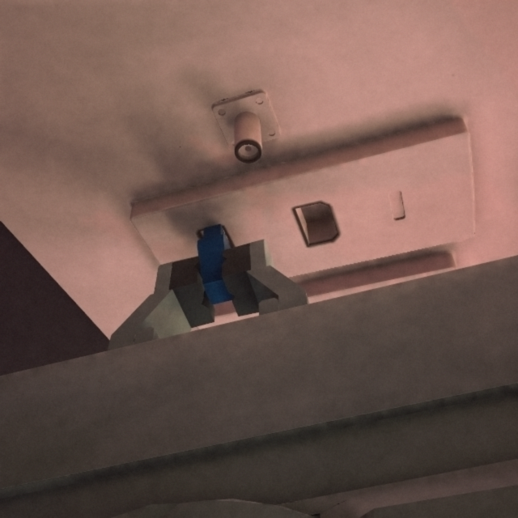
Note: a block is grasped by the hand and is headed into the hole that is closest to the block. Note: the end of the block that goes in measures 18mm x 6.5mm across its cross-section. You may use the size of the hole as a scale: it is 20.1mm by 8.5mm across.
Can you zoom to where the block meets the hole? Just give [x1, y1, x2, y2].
[130, 180, 300, 350]
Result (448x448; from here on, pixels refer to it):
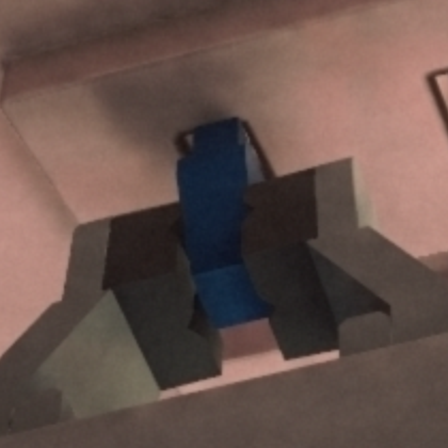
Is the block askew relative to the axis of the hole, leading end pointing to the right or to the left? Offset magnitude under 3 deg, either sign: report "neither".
neither
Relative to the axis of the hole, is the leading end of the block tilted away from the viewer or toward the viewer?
Away
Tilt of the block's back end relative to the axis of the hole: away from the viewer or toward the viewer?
Toward
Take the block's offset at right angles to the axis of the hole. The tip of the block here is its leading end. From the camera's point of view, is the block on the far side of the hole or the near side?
The near side
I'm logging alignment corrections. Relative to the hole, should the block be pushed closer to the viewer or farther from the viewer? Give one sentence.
It should be pushed farther from the viewer.
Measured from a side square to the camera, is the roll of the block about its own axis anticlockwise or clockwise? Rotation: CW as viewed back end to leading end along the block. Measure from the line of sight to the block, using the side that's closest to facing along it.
Anticlockwise
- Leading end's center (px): [237, 172]
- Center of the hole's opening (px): [237, 177]
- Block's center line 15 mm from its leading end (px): [236, 240]
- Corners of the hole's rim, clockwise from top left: [181, 137], [240, 123], [289, 215], [233, 228]
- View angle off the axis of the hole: 48 deg
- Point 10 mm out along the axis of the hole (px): [235, 232]
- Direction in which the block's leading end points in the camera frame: [-0.04, -0.61, 0.79]
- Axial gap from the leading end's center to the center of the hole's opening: 3 mm
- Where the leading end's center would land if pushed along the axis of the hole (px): [237, 157]
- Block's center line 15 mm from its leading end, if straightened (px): [235, 256]
